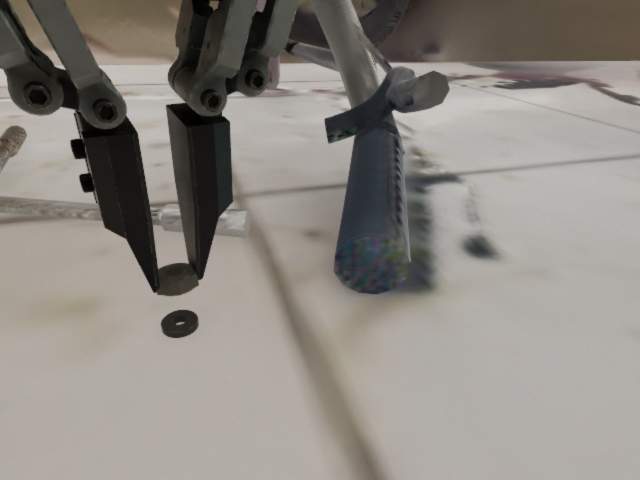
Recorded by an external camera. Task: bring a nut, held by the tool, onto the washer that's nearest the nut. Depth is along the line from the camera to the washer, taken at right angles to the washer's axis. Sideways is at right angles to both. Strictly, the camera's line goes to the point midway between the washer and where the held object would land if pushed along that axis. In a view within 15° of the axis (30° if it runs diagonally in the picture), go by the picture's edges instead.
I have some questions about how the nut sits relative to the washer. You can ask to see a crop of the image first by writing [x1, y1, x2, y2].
[120, 250, 230, 360]
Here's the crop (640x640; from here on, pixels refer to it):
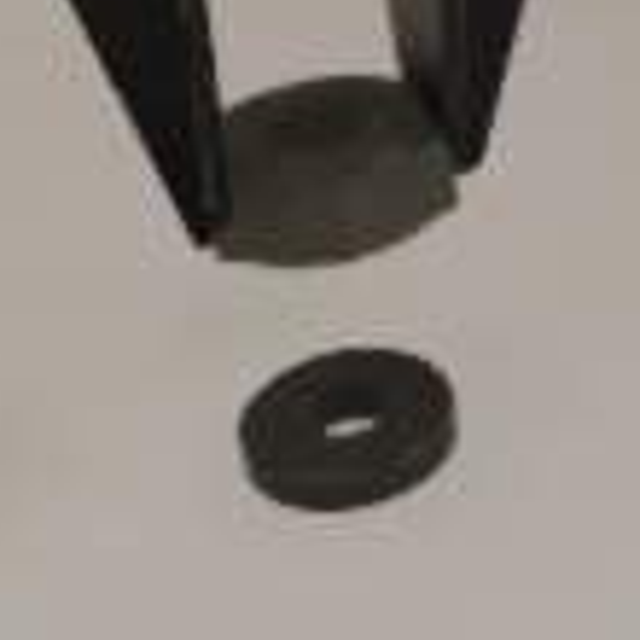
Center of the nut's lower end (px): [332, 216]
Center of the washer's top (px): [346, 408]
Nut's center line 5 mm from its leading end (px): [319, 143]
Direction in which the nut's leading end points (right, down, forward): [0.04, 0.92, 0.38]
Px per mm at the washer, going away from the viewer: 9.9
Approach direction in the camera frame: [-0.03, 0.88, 0.48]
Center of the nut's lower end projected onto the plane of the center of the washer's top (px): [357, 377]
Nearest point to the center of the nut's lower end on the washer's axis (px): [320, 245]
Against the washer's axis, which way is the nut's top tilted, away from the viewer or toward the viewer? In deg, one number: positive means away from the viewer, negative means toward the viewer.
7
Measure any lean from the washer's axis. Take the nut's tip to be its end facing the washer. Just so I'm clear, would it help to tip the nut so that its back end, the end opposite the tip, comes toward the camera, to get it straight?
Yes
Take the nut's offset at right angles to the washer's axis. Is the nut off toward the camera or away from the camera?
away from the camera
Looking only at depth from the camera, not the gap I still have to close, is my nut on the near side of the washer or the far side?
It's on the far side.
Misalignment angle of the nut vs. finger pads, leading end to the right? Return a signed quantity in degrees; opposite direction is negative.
0
